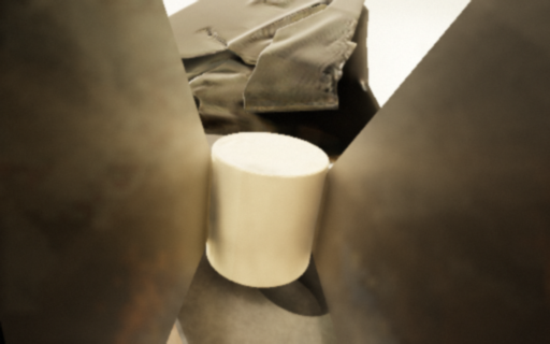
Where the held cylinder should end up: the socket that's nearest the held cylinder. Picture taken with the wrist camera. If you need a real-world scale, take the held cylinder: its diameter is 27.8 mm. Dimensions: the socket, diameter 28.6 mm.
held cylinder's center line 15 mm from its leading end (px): [264, 203]
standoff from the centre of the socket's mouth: 5.1 mm

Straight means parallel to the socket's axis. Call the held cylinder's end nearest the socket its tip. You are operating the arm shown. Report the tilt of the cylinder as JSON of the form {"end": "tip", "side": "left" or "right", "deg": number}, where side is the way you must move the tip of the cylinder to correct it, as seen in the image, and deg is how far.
{"end": "tip", "side": "left", "deg": 13}

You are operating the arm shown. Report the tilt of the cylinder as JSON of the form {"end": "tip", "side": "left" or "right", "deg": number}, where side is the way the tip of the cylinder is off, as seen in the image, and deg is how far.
{"end": "tip", "side": "right", "deg": 13}
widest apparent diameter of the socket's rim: 102 px
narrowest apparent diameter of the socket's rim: 65 px
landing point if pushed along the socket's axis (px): [252, 265]
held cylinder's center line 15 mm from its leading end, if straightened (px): [276, 208]

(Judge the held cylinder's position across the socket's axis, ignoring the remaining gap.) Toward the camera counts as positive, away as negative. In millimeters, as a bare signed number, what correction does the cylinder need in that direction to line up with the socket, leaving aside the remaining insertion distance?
-5.1
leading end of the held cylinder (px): [258, 251]
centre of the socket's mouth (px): [295, 273]
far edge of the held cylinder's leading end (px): [272, 226]

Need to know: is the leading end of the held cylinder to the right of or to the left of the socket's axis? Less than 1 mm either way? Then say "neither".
left

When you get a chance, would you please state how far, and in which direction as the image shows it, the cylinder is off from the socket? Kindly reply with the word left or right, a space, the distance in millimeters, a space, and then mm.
left 11.9 mm
